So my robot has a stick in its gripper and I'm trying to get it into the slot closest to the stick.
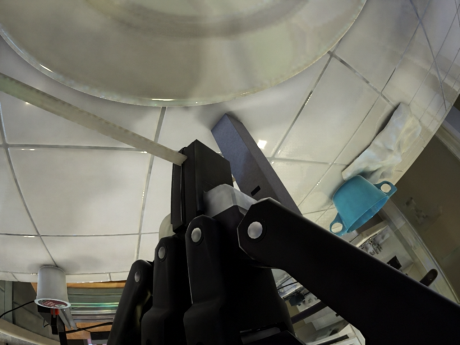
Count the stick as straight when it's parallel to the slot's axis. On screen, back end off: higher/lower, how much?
Higher, 3.1°
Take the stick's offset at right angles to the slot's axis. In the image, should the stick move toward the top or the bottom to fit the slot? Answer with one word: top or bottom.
bottom
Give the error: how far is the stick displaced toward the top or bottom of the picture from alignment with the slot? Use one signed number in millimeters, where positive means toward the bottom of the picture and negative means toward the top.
-1.0 mm
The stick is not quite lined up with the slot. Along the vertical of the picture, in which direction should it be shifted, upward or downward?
Downward
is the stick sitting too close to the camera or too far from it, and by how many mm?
too far from the camera, 5.8 mm
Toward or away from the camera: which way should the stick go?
Toward the camera
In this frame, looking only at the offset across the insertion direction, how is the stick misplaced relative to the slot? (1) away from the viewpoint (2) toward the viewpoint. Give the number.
1
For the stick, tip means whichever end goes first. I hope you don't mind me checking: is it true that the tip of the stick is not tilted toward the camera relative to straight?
Yes
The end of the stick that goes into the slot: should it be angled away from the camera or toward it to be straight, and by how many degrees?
Toward the camera, 5.5°
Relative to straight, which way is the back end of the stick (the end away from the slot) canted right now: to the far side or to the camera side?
Camera side
